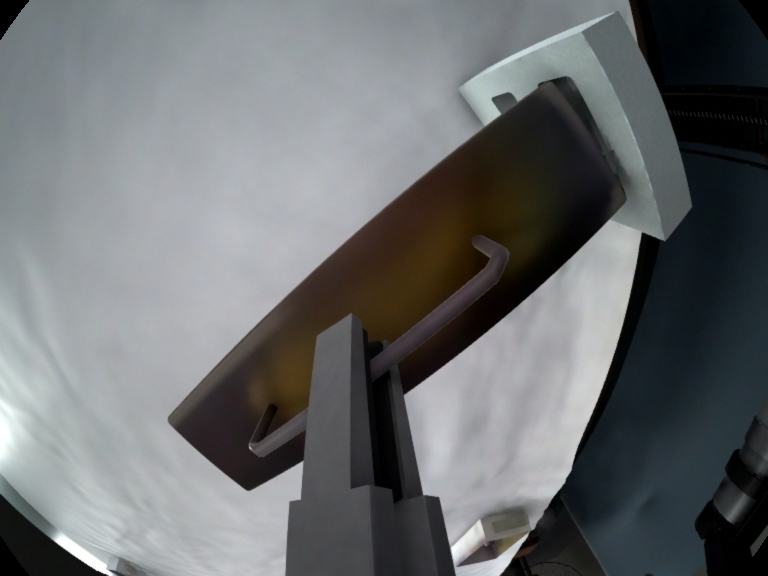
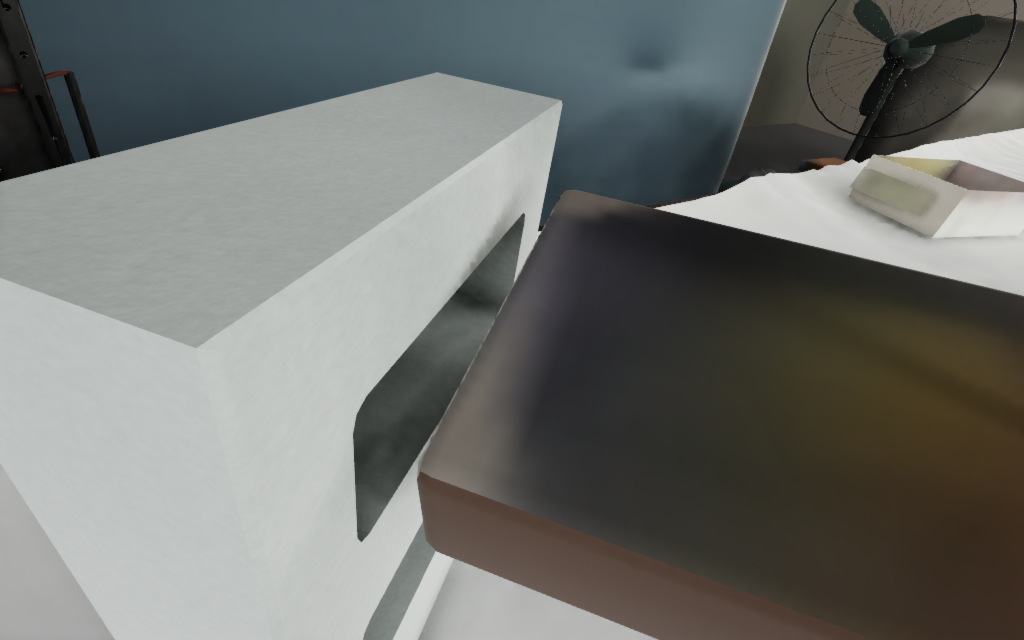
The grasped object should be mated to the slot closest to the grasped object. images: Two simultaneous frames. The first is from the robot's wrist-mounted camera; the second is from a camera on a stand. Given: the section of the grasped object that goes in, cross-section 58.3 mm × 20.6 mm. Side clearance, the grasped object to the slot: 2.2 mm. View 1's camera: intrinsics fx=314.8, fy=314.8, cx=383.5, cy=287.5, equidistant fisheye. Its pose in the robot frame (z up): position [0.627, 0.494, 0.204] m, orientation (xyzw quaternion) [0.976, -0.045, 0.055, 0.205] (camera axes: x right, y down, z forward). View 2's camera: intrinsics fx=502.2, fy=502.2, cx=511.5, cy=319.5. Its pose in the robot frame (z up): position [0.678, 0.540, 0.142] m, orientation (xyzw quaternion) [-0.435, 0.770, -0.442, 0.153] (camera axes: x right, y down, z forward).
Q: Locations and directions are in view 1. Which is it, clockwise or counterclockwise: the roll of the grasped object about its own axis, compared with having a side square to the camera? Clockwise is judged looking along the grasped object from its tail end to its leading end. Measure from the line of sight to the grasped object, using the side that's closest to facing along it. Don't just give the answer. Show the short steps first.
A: Across its leading end, its midline runs from [541, 86] to [614, 199]
Square to the camera, that would run from [535, 93] to [624, 198]
So it's rolled about 14° clockwise
=> clockwise
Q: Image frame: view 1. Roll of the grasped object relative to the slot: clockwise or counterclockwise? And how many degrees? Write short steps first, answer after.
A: Across its leading end, its midline runs from [541, 86] to [614, 199]
Matched to the slot, that would run from [548, 83] to [606, 198]
So it's rolled about 12° counterclockwise
=> counterclockwise, 12°
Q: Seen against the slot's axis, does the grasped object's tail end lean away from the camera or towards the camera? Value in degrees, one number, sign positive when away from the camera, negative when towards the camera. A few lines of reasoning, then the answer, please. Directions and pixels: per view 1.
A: If it were straight, the grasped object would be seen about 55° from end-on
It's seen about 54° from end-on
Its tail end leans 55 - 54 = 1° towards the camera, so its leading end points away from the camera
=> -1
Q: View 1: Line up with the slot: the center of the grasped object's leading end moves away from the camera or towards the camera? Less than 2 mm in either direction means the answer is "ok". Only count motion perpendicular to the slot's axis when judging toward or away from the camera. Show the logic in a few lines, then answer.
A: View 1: leading end at [582, 143], slot at [585, 141]
View 2: leading end at [503, 335], slot at [461, 341]
Let g be the gap along the axis, d the offset away from view 1's camera, and s the offset downward in view 1
s ≈ -0.3 mm
In view 1 it looks 1.9 mm out along the axis: 0.81 g + 0.58 d = 1.9
In view 2 it looks 5.6 mm out along the axis: 0.97 g + 0.23 d + 0.11 s = 5.6
Solving: g = 7.5 mm, d = -7.2 mm
=> away
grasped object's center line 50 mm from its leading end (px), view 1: [501, 213]
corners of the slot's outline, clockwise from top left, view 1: [535, 84], [570, 74], [628, 202], [593, 193]
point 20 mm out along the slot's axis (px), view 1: [558, 164]
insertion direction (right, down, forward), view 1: [0.76, -0.63, -0.17]
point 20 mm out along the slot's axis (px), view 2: [578, 379]
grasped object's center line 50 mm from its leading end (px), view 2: [864, 444]
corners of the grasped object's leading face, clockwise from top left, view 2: [562, 184], [549, 271], [420, 547], [406, 470]
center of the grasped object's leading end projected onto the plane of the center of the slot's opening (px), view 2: [456, 320]
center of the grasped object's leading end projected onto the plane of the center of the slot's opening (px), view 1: [592, 134]
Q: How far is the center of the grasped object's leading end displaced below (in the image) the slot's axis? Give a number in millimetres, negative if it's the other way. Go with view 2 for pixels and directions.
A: -2.9
